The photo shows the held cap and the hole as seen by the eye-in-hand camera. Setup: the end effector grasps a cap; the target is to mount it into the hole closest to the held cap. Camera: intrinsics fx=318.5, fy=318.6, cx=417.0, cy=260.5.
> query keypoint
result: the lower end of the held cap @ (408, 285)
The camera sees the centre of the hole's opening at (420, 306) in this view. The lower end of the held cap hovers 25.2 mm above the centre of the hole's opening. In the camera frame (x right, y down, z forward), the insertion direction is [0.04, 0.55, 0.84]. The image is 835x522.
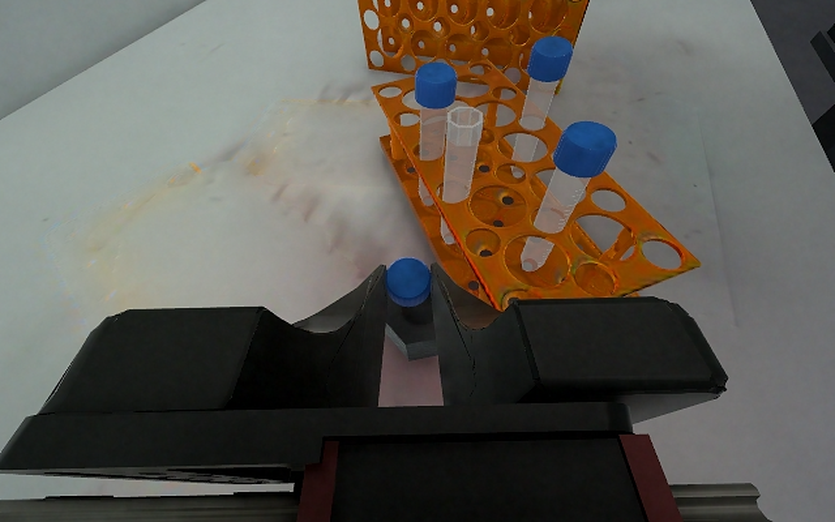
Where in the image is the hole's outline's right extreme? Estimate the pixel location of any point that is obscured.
(440, 303)
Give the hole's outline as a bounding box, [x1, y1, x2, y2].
[400, 288, 440, 325]
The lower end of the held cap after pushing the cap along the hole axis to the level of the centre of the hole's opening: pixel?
(412, 307)
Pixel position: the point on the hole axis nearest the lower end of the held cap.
(418, 283)
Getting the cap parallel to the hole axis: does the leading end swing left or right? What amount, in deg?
0.4 degrees right
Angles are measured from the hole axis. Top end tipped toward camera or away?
toward
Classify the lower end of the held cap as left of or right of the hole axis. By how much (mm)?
5 mm left
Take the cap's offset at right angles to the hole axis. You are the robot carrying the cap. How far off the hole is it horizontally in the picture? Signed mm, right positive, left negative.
-5 mm
